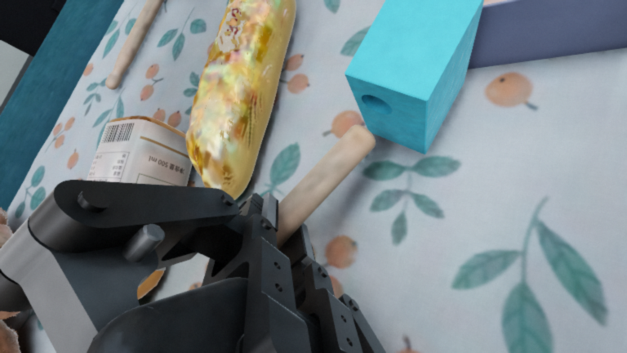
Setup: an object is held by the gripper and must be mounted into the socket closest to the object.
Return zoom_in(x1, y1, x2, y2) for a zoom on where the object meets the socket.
zoom_in(270, 60, 470, 260)
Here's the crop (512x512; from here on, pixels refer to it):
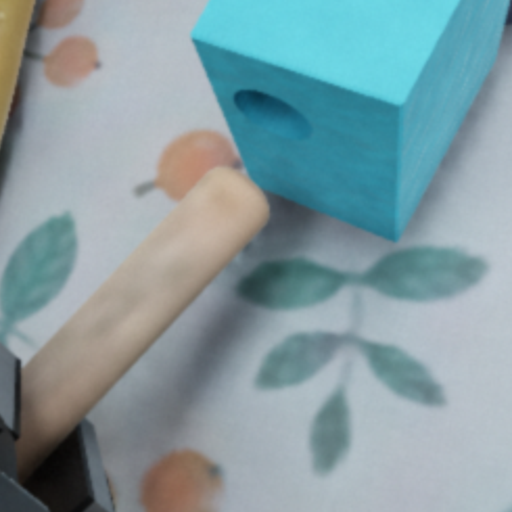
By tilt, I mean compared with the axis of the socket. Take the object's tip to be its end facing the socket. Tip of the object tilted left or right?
Right
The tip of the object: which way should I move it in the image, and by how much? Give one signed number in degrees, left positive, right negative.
14.2°
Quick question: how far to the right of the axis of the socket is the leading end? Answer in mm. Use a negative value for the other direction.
3
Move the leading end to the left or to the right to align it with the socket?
left
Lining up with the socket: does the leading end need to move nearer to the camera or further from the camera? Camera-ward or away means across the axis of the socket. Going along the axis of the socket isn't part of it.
nearer
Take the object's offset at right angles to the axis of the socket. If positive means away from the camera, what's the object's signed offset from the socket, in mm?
+5 mm
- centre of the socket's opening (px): (272, 115)
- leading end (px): (251, 183)
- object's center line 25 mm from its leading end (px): (167, 272)
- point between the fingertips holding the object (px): (9, 426)
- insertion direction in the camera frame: [0.49, -0.87, 0.06]
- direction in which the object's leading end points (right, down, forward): [0.69, -0.73, 0.05]
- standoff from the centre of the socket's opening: 13 mm
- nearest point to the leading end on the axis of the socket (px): (242, 170)
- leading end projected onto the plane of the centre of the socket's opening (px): (280, 129)
